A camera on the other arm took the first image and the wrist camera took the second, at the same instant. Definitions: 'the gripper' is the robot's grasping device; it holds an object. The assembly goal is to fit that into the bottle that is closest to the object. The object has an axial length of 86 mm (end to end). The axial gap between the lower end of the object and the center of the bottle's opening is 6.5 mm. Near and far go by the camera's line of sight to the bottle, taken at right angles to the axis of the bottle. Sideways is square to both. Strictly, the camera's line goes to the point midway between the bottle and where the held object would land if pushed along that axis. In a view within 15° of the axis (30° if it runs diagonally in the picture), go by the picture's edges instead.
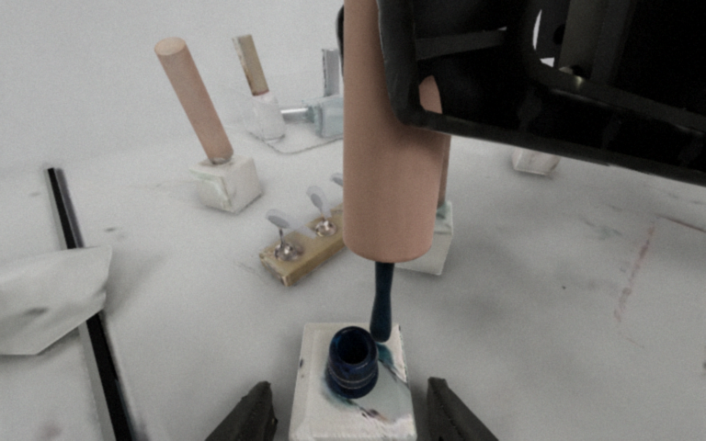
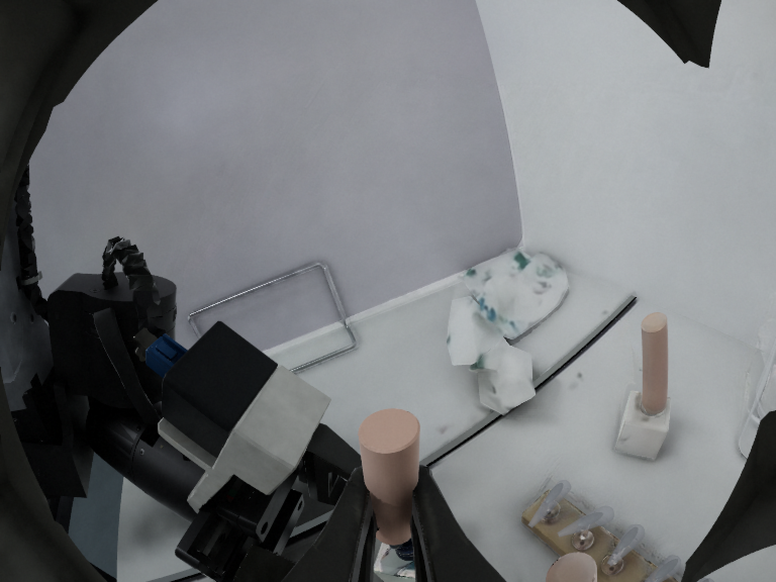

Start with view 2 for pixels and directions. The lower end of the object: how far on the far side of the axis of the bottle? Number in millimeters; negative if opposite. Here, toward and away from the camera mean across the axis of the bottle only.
-3
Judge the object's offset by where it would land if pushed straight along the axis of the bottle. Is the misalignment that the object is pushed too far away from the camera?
No
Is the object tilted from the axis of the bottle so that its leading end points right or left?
left
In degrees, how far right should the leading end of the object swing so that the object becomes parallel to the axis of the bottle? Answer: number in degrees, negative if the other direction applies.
+9
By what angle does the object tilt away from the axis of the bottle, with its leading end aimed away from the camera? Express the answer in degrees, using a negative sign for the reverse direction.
+9
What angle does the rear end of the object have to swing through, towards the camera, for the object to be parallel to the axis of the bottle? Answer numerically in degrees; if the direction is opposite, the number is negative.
-9
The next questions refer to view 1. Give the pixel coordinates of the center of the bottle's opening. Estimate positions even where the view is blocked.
[352, 346]
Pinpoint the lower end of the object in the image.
[379, 337]
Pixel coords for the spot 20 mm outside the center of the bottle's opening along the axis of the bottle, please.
[353, 294]
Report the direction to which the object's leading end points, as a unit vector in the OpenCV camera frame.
[0.00, 0.90, 0.44]
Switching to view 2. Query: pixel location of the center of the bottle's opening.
[404, 538]
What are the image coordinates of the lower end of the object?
[394, 545]
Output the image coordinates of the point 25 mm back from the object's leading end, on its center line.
[393, 525]
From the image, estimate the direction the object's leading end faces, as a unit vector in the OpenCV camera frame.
[0.03, 0.86, 0.51]
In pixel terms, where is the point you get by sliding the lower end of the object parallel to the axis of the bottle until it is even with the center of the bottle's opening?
[398, 550]
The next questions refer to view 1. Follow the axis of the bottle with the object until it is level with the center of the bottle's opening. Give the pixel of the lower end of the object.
[378, 351]
